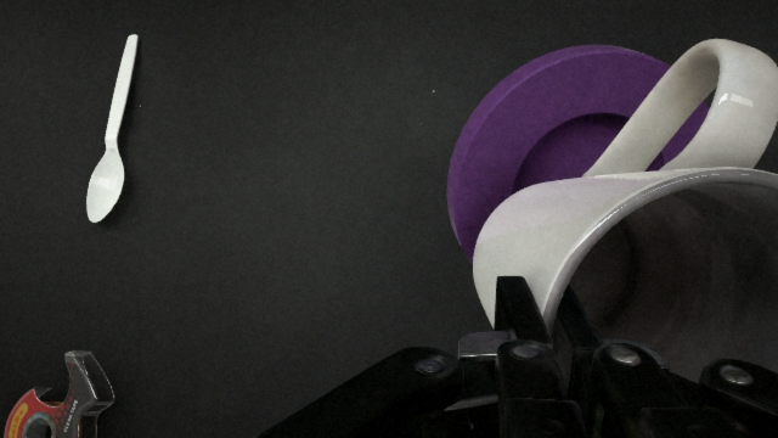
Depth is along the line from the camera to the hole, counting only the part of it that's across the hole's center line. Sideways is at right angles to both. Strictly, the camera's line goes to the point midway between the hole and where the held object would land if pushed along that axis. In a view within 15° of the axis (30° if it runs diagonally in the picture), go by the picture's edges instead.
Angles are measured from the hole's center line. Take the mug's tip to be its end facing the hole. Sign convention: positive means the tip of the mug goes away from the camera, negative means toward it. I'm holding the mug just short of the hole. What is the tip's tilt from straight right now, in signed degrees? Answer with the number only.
17
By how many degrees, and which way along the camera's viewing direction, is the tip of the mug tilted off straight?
17° away from the camera
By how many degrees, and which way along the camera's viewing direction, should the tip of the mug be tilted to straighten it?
17° toward the camera
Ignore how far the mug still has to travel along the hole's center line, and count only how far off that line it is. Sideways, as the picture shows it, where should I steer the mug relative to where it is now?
Further right
